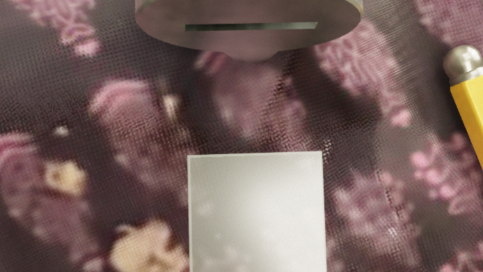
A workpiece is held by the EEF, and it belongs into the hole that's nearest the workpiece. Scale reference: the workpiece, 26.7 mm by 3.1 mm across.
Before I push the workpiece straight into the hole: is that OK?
Not yet. Move the workpiece 3.6 mm to the far side. Then slide it straight in.
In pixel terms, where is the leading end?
[254, 153]
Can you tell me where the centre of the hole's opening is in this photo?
[250, 26]
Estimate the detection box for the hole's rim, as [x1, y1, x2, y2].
[181, 22, 317, 31]
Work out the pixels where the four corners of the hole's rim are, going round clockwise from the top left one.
[181, 24], [317, 22], [315, 28], [185, 31]
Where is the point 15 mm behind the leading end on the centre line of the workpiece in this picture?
[257, 228]
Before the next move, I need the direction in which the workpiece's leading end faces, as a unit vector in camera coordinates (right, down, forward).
[-0.03, -1.00, 0.06]
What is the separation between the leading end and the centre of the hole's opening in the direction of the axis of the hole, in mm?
26.9
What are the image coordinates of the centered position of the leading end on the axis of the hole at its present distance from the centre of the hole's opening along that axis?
[252, 153]
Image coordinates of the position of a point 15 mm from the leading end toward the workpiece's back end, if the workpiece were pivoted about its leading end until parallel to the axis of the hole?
[256, 228]
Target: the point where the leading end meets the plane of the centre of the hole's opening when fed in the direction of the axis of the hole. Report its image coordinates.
[252, 21]
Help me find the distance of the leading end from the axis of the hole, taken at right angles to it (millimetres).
3.7
